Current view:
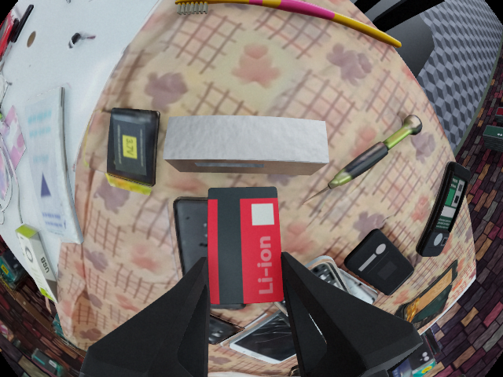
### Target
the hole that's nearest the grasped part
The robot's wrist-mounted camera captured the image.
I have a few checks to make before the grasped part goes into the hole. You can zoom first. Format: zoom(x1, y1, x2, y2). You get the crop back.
zoom(120, 100, 360, 340)
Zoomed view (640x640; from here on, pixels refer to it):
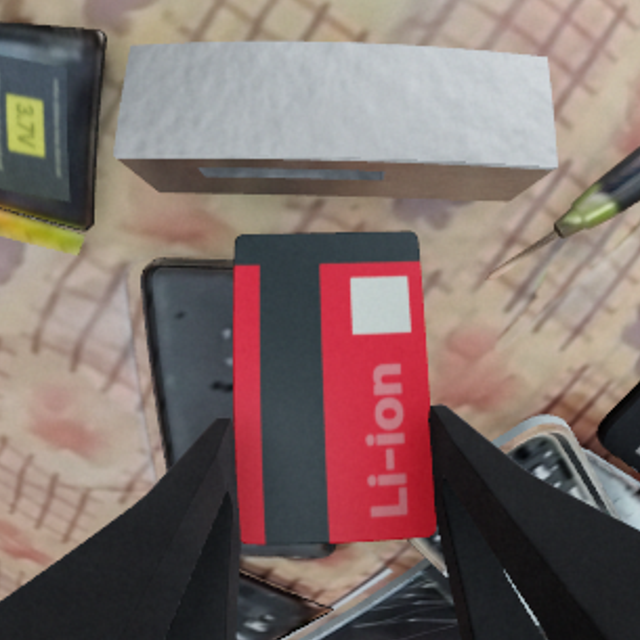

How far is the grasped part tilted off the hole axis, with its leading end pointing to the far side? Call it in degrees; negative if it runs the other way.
10

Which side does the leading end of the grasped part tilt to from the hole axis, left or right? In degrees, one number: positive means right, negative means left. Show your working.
Leading end at (326, 236)
50 mm back along its center line: (334, 474)
If it were straight, that would be at (321, 466)
The difference has a component of 11.3 px right
At about 4.84 px/mm, that's 11.3 / 4.84 = 2.3 mm
Its back end leans asin(2.3 / 50) = 3° that way, so its leading end points left
So: -3

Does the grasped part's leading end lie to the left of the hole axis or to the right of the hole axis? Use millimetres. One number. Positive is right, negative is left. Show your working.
Leading end at (326, 236), hole at (291, 173)
Gap along the axis ≈ 13.8 mm
Pushed straight in, it lands at (328, 174)
Its miss has a component of 36.7 px right
Scale that way ≈ 4.55 px/mm
Offset = 36.7 / 4.55 = 8.1 mm
So: 8.1
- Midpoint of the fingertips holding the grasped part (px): (332, 436)
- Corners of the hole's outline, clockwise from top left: (197, 167), (385, 171), (382, 180), (204, 176)
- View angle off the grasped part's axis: 71°
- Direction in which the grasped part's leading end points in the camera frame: [-0.04, -0.95, 0.32]
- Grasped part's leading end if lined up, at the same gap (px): (288, 235)
